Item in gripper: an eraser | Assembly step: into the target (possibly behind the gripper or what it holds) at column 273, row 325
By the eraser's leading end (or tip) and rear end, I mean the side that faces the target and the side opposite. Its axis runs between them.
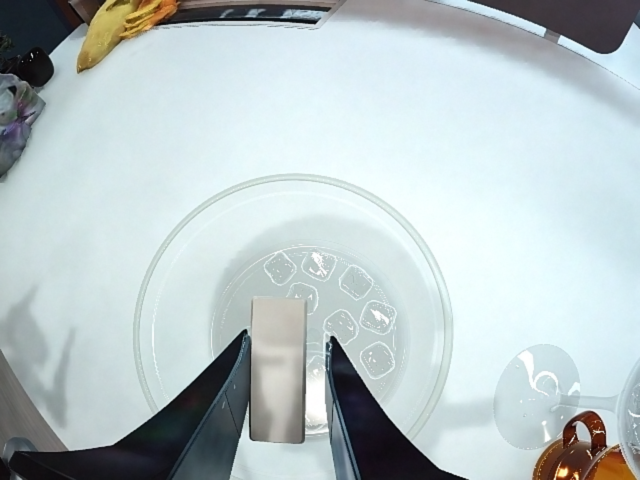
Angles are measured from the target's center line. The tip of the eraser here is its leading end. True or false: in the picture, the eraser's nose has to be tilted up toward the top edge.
False
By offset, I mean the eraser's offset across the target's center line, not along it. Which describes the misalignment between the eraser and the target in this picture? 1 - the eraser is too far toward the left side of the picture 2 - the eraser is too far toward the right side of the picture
2
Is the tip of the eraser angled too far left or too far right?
Too far left
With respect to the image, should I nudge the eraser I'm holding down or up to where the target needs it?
up
